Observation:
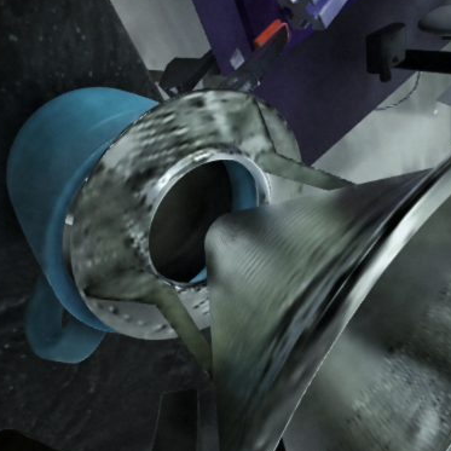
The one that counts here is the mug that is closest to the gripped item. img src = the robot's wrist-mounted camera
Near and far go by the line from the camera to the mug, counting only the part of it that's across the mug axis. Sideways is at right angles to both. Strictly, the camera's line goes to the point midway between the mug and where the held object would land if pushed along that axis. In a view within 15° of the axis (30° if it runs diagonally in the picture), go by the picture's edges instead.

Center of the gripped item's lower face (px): (207, 222)
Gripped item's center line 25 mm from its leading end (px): (250, 254)
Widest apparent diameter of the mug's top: 240 px
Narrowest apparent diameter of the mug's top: 186 px
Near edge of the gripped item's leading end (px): (112, 141)
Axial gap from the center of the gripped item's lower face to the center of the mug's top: 1.9 mm
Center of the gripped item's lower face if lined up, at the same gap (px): (172, 235)
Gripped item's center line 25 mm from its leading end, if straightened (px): (250, 252)
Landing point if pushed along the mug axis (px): (204, 220)
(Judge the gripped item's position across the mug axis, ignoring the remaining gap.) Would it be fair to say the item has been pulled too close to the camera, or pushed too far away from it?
pushed
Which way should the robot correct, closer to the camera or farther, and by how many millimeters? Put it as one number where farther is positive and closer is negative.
-9.2 mm
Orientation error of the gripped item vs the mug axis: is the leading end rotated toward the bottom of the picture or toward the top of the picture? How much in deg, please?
1 degree up
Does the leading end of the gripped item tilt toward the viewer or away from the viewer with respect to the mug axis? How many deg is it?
1 degree toward
